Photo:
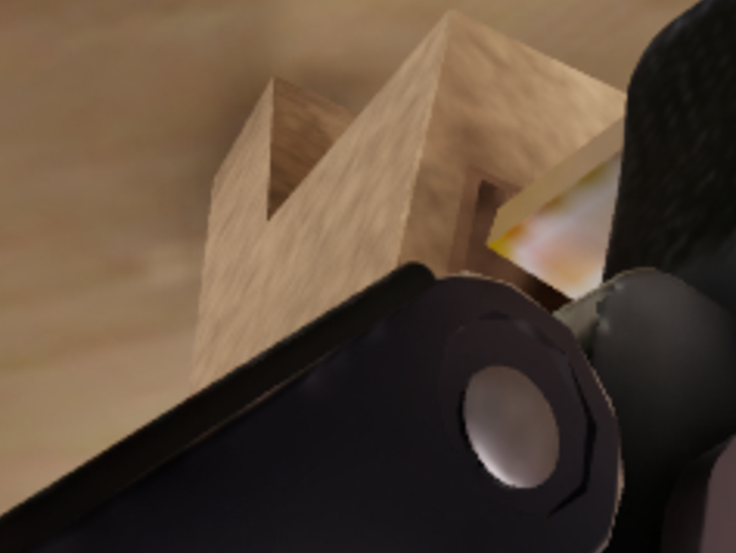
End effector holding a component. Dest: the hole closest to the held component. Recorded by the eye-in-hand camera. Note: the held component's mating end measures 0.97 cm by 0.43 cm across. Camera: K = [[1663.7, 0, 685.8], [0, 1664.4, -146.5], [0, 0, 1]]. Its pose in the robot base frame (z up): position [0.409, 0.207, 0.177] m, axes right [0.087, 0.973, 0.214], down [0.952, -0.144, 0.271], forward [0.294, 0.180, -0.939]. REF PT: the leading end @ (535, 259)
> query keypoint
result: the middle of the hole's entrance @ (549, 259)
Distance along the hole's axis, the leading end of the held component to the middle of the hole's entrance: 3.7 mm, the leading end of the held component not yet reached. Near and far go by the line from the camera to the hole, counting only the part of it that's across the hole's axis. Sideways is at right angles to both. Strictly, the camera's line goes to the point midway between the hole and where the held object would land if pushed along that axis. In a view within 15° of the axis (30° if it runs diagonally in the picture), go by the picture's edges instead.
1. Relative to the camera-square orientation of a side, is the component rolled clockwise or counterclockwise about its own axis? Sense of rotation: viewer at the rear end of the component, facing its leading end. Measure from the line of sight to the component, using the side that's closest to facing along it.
counterclockwise
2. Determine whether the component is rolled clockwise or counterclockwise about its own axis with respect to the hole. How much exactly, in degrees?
clockwise, 9°
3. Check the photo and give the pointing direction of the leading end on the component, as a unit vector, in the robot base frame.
[0.63, -0.63, -0.47]
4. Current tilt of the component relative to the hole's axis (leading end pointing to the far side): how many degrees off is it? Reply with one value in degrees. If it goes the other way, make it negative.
-4
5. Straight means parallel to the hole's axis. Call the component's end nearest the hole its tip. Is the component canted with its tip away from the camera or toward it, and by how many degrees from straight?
Tip toward the camera, 4°
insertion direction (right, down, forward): [-0.56, 0.61, 0.56]
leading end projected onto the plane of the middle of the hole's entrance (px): (513, 280)
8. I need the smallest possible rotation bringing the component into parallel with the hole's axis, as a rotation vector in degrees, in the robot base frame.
[3, -2, 6]
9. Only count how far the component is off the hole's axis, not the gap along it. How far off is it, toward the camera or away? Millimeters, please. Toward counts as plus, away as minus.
+5 mm
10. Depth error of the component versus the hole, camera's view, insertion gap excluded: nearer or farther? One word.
nearer
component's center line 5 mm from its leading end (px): (573, 232)
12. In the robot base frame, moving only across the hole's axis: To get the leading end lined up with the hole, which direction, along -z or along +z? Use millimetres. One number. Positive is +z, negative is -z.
-3
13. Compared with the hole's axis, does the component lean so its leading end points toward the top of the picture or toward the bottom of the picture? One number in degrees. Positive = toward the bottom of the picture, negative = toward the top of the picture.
-6
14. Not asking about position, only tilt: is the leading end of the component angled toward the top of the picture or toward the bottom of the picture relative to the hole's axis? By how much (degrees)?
up, 6°
